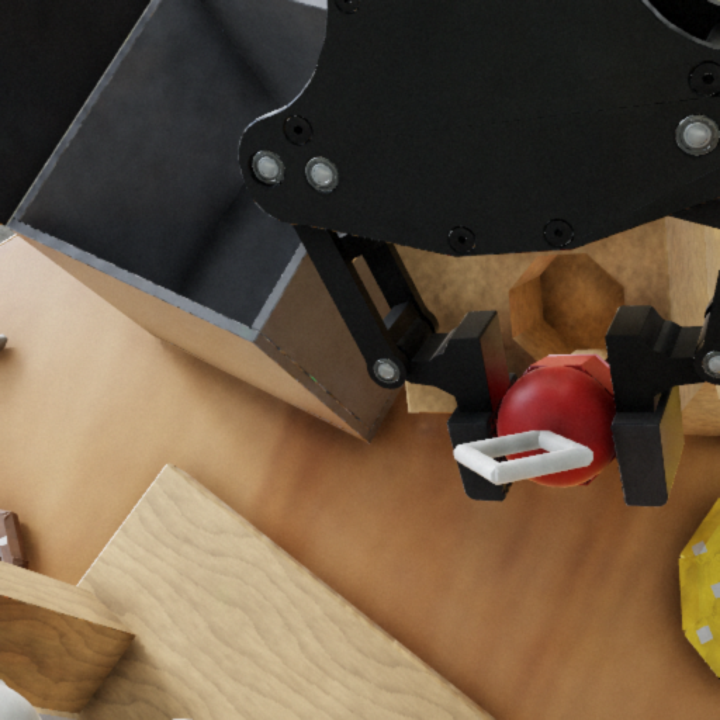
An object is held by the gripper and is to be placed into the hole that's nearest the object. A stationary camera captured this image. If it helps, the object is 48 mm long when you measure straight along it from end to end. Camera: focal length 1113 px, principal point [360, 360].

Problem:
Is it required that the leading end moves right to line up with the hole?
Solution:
No

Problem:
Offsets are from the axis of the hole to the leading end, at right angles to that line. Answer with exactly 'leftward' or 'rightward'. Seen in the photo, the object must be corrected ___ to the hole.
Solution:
leftward

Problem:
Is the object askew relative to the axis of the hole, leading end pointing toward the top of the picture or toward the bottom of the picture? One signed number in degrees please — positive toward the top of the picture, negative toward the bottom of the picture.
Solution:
-4.0

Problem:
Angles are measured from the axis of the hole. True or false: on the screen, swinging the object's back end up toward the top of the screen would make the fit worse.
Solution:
True

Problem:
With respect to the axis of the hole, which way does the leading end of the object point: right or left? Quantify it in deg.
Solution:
1.9° left

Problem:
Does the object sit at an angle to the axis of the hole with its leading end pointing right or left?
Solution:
Left

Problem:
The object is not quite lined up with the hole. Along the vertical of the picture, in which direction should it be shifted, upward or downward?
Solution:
Upward

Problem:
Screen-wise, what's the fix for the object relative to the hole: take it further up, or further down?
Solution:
Take it further up on the screen.

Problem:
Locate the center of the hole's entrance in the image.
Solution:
[566, 313]

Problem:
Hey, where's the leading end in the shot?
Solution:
[577, 411]

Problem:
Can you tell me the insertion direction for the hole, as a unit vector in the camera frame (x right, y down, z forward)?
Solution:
[0.46, -0.23, 0.86]

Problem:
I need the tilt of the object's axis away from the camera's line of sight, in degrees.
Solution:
18.9

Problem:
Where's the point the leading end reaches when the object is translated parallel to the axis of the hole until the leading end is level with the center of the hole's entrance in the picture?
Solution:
[588, 401]

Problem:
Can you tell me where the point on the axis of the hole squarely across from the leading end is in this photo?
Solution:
[554, 320]
